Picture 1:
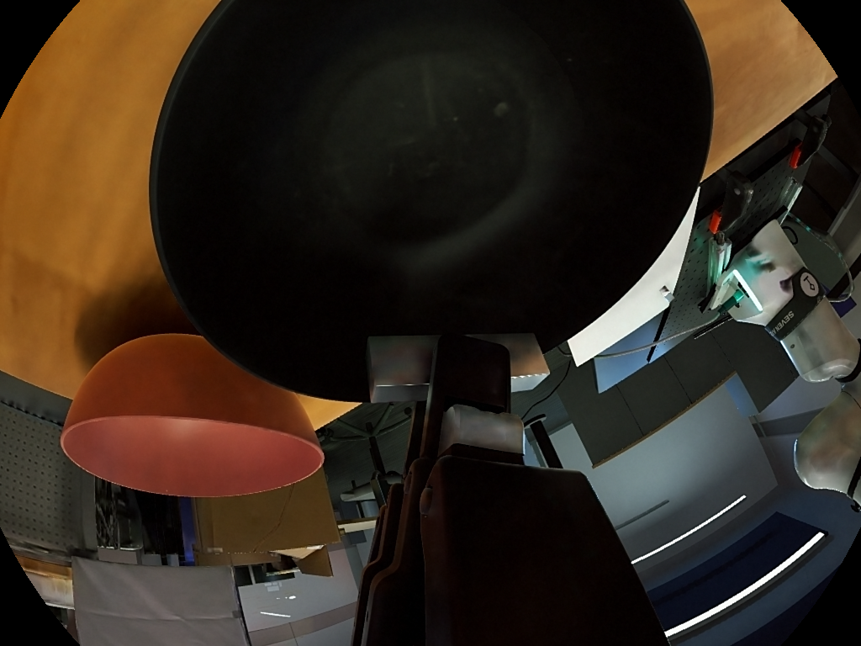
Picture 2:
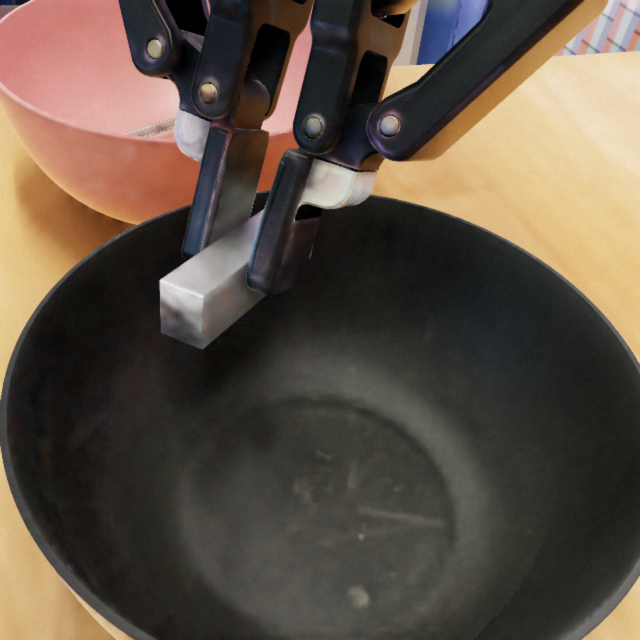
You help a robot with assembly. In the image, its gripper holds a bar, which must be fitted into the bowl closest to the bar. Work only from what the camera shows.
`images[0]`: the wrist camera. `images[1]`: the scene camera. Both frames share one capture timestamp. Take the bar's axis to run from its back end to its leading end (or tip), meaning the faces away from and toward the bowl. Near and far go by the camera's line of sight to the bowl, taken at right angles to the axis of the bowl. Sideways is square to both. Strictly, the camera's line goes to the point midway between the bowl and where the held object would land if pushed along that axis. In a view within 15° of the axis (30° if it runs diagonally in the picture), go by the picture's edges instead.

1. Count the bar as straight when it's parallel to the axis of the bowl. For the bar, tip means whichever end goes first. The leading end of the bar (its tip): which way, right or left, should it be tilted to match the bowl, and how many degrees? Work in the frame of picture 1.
Left, 7.5°
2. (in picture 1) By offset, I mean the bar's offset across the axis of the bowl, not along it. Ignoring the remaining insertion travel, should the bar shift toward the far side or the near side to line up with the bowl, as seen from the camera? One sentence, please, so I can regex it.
It should shift toward the near side.
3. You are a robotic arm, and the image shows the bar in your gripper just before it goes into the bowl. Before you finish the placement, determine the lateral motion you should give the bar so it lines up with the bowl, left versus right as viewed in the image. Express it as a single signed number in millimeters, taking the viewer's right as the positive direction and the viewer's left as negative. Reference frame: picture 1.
+27 mm
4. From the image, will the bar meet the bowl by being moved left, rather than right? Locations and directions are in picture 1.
No
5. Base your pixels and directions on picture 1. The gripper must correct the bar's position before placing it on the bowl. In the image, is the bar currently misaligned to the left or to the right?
To the left
